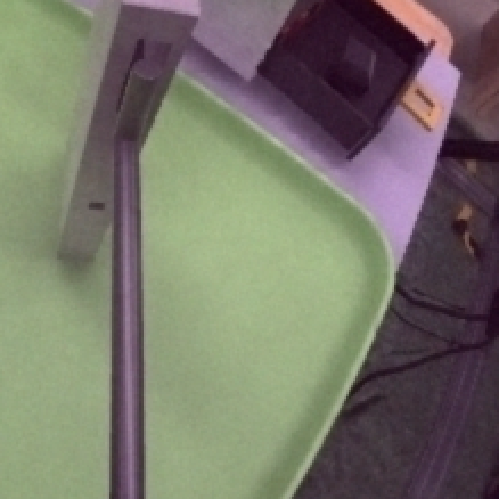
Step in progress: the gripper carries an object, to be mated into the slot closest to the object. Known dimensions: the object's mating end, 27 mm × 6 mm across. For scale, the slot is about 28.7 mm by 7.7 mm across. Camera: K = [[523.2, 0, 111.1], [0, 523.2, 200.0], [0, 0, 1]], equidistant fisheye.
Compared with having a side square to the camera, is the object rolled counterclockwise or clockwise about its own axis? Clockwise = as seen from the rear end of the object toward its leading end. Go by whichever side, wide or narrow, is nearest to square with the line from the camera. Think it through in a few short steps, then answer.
Across its leading end, its midline runs from [121, 99] to [146, 102]
Square to the camera, that would run from [121, 101] to [147, 100]
So it's rolled about 12° clockwise
Answer: Clockwise
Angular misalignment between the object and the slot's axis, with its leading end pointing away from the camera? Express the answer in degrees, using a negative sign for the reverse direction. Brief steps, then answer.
Leading end at [134, 101]
50 mm back along its center line: [138, 308]
If it were straight, that would be at [130, 314]
The difference has a component of 5.7 px closer to the camera
At about 1.43 px/mm, that's 5.7 / 1.43 = 4.0 mm
Its rear end leans asin(4.0 / 50) = 5° that way, so its leading end points farther from the camera
Answer: 5
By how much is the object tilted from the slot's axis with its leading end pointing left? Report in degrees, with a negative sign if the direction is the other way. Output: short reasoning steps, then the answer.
Leading end at [134, 101]
50 mm back along its center line: [138, 308]
If it were straight, that would be at [130, 314]
The difference has a component of 7.3 px right
At about 5.44 px/mm, that's 7.3 / 5.44 = 1.3 mm
Its rear end leans asin(1.3 / 50) = 1° that way, so its leading end points left
Answer: 1
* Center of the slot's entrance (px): [141, 82]
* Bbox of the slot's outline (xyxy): [116, 39, 171, 117]
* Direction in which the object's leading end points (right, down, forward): [0.01, -0.85, 0.53]
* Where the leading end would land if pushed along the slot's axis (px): [134, 81]
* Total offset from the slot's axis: 1.5 mm
